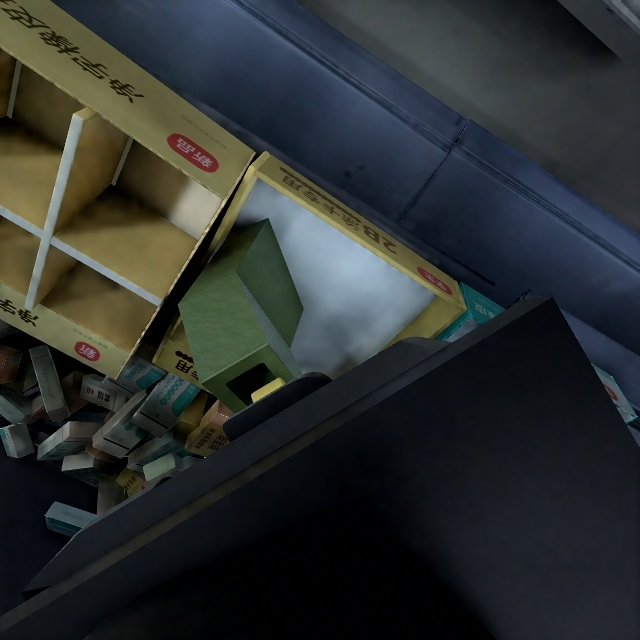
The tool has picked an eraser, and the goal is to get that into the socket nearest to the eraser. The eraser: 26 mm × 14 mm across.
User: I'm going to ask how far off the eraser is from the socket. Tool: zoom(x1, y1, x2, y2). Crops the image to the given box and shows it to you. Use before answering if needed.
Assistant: zoom(160, 300, 340, 480)
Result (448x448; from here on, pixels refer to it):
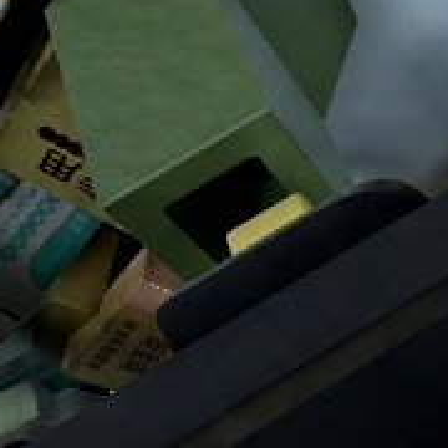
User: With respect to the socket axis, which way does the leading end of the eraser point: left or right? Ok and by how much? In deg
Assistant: 0°
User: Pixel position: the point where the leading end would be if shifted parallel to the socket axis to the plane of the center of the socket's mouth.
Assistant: (286, 231)
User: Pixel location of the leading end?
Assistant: (295, 251)
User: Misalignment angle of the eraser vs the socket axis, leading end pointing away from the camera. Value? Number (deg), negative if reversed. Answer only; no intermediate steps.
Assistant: 5
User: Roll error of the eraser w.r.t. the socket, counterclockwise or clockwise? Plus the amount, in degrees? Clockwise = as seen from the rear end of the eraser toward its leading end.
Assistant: 0°
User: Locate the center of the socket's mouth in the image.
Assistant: (248, 224)
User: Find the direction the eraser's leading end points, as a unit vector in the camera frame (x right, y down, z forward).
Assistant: [-0.37, -0.58, 0.73]
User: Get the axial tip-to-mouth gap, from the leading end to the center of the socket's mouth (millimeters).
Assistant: 4 mm
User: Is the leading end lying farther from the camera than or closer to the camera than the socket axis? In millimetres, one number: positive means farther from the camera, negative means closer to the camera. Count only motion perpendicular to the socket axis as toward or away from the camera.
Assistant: 6
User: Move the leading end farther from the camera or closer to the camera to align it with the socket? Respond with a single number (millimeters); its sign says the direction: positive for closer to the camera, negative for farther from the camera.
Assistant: 6
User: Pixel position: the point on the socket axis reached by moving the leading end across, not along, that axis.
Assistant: (256, 245)
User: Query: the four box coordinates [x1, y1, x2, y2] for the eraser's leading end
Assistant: [222, 186, 361, 310]
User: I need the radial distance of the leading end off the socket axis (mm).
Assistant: 8 mm
